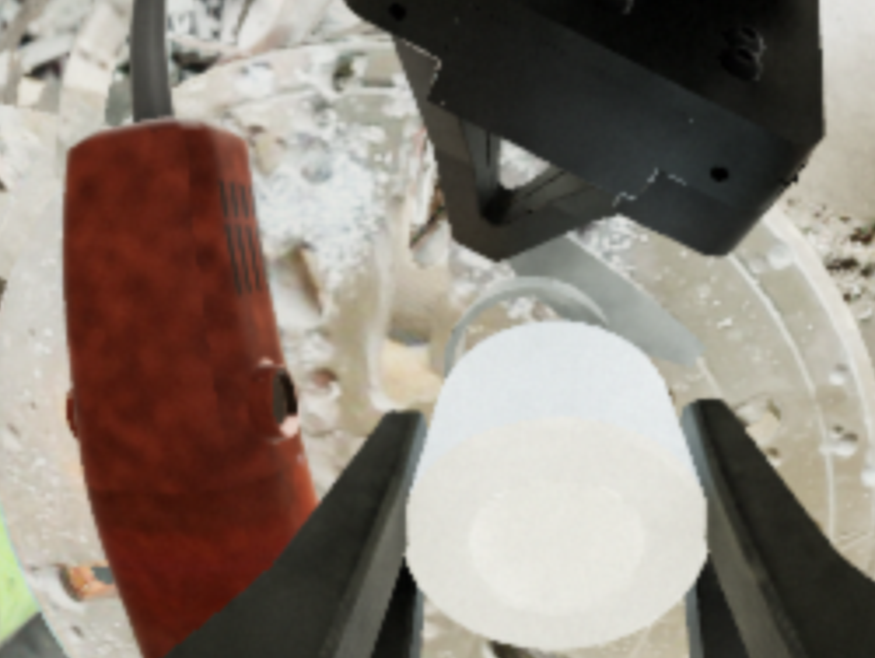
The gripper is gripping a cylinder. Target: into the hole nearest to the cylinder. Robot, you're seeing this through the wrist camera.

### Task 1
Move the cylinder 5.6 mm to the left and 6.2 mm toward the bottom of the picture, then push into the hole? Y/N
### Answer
No. Swing the cylinder's rear end 11° toward the top of the picture, pivoting on its leading end. Then make that move, and push it straight in.

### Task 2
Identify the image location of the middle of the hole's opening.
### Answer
(530, 372)

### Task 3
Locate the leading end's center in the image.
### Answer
(553, 423)

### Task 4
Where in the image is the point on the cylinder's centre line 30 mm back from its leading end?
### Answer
(556, 540)

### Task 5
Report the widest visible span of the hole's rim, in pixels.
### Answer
157 px

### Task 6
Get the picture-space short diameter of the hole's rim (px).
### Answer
147 px

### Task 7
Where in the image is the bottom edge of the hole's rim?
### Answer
(530, 445)

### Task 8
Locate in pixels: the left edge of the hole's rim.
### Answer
(452, 370)

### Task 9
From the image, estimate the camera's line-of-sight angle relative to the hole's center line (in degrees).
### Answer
13°

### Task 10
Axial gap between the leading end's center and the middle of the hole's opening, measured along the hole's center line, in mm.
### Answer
Unclear from nearly end-on: roughly 47 to 66 mm. A side view would help.

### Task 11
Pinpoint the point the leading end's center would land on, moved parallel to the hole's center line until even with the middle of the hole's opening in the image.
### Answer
(555, 345)

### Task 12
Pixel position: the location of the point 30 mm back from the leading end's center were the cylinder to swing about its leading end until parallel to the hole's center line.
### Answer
(551, 497)

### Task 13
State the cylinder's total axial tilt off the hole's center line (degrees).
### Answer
11°
